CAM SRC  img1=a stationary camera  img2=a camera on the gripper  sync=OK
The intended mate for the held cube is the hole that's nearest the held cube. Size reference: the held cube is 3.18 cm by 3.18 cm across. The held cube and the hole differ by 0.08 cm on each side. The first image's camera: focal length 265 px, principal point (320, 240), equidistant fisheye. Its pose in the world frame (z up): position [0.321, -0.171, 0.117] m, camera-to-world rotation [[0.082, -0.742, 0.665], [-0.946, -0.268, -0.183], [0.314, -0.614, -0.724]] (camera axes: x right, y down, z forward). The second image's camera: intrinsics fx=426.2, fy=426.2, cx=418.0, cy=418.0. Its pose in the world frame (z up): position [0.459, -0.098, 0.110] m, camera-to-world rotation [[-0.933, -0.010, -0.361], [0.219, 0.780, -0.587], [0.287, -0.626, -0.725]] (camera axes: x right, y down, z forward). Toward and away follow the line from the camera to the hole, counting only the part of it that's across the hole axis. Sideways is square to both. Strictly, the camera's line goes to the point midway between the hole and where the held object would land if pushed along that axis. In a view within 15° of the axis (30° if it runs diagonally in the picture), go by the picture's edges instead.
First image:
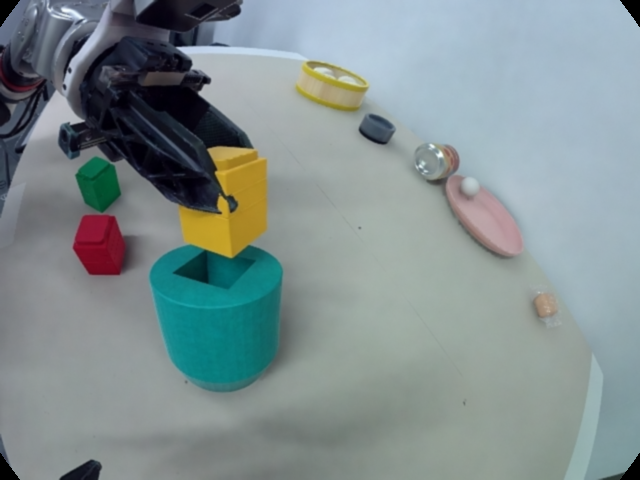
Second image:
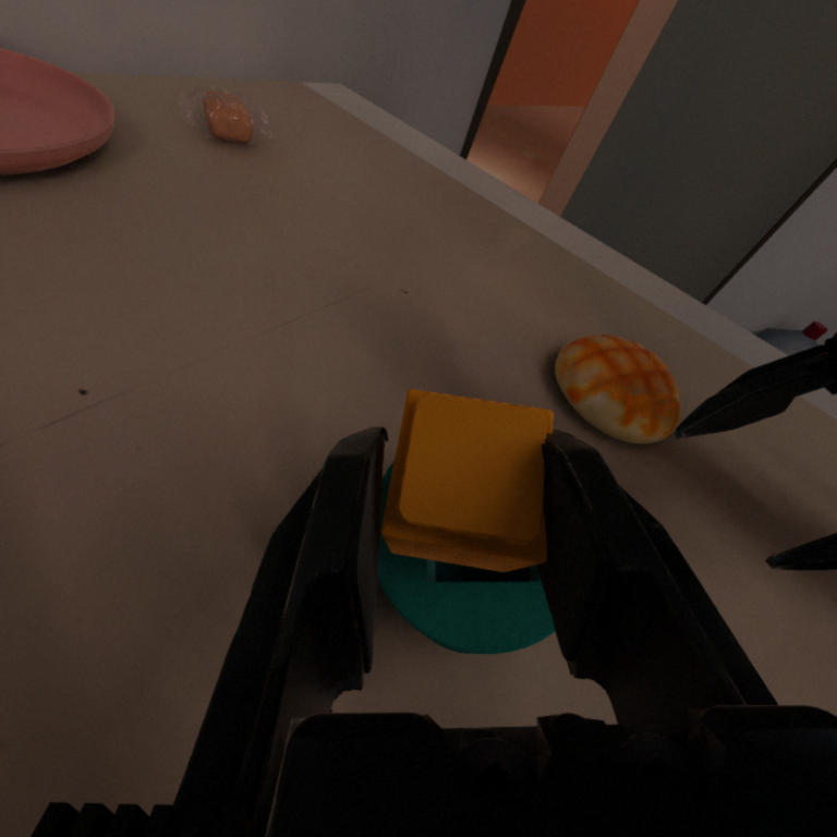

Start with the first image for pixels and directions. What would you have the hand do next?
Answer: Tilt the held cube's back end 5° to the right and 7° away from the viewer, pivoting on its leading end. Twist it 9° anticlockwise, as seen from its back end. Move the held cube 6.1 mm to the left and 3.9 mm toward the viewer. Then guide it straight in.
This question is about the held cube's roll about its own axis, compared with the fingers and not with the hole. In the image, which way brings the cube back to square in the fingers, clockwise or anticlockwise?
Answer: anticlockwise
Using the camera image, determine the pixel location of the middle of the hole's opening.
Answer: (215, 266)
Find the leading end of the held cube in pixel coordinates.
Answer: (226, 235)
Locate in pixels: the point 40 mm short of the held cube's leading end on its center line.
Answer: (220, 158)
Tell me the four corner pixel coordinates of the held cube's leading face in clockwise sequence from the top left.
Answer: (183, 241), (221, 217), (267, 229), (232, 258)
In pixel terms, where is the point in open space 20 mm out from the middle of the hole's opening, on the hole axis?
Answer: (214, 230)
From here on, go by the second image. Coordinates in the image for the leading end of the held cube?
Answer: (455, 504)
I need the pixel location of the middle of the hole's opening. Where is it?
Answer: (479, 524)
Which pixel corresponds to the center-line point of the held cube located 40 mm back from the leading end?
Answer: (473, 466)
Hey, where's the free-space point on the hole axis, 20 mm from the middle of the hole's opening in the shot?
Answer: (478, 512)
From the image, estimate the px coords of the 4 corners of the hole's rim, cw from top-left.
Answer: (426, 475), (528, 471), (539, 581), (426, 581)
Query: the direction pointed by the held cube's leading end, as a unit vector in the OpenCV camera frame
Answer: [-0.01, 0.38, 0.93]
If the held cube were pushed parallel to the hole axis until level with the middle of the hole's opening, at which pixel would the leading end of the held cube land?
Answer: (458, 515)
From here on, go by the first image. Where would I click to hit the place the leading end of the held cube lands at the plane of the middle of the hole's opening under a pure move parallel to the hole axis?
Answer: (226, 263)
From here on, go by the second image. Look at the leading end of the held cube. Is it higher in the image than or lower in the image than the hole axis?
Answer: Higher
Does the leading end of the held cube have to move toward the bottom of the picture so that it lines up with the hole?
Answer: Yes
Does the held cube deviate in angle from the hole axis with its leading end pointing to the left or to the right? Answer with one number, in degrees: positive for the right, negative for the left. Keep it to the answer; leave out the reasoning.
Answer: -9
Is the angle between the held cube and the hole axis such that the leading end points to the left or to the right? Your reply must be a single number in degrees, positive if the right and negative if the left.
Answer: -9
